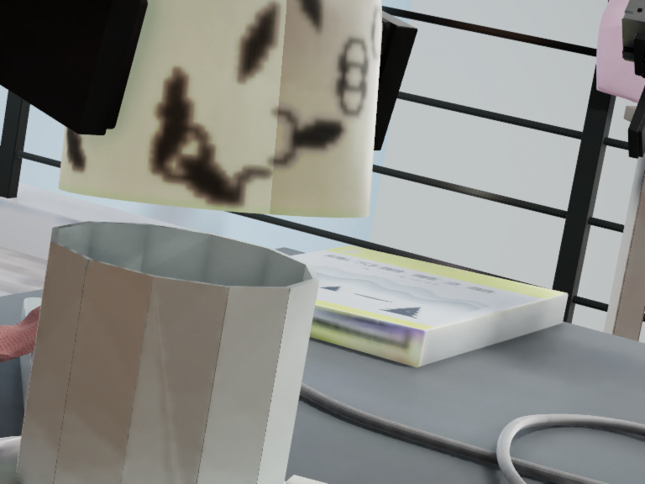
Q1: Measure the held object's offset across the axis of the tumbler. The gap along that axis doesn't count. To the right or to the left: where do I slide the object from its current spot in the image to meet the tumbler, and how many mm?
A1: To the left, 4.4 mm

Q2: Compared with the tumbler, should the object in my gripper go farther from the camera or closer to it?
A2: It should go farther from the camera.

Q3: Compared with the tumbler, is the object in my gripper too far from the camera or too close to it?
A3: It's too close to the camera.

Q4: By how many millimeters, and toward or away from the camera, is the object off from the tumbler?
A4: 3.0 mm toward the camera.

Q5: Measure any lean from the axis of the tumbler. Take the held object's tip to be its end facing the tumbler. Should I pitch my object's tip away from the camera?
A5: Yes.

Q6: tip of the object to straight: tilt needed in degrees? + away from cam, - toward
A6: +6.5°

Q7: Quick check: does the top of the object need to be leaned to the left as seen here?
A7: No.

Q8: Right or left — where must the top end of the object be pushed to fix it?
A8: It must be pushed to the right.

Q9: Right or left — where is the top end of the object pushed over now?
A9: It is pushed over to the left.
